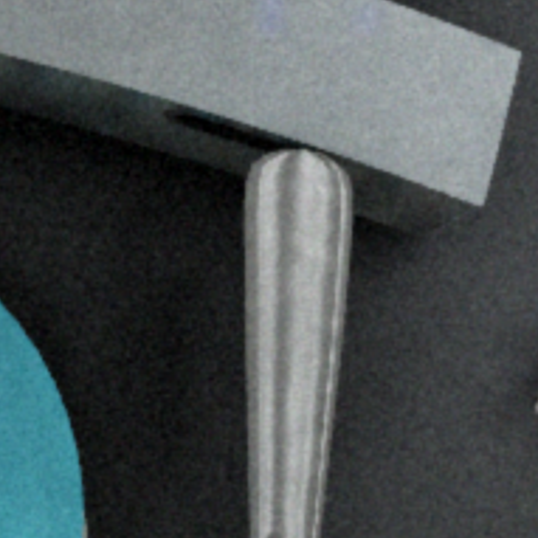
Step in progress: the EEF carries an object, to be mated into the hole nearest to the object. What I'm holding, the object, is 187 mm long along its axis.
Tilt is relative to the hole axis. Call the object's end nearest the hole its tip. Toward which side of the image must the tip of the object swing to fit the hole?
Right
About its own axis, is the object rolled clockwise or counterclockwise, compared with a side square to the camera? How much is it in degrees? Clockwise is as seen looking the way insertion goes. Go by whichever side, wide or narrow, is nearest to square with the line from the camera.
10.8° clockwise
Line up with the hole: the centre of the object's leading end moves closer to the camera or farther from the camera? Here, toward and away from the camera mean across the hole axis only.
Farther
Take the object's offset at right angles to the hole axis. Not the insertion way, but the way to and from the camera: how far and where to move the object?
8.8 mm farther from the camera
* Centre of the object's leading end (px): [300, 150]
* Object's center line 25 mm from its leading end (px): [295, 318]
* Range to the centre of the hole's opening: 18.2 cm
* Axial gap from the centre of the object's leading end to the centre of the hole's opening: 2.0 mm
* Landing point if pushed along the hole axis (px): [304, 138]
